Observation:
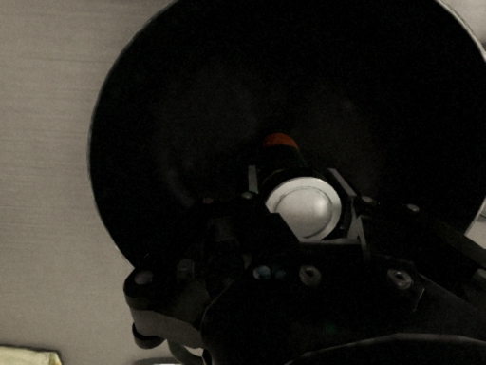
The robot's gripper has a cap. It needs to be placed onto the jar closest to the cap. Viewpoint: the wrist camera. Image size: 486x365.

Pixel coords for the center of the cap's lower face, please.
(295, 200)
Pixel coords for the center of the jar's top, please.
(286, 192)
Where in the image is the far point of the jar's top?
(292, 214)
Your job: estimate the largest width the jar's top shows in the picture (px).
54
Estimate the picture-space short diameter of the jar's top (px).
46
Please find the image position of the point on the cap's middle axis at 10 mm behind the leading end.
(300, 209)
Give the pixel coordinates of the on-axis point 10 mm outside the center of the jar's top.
(288, 200)
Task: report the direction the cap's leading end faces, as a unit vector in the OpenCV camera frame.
[-0.02, -0.40, 0.91]
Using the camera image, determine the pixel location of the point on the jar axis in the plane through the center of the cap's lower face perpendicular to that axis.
(292, 215)
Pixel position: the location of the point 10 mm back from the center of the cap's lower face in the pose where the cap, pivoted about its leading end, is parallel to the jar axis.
(299, 210)
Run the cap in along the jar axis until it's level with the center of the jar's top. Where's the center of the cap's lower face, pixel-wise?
(289, 179)
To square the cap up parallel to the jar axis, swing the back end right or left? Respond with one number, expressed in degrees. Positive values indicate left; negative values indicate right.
4
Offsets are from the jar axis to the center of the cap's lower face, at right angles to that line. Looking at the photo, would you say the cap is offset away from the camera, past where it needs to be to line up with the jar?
No
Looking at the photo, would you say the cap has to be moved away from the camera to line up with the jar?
Yes
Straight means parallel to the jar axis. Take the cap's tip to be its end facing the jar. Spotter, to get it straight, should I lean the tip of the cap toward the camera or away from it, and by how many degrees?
Toward the camera, 3°
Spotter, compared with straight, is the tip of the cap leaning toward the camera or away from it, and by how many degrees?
Away from the camera, 3°
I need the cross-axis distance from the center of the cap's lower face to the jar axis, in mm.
10
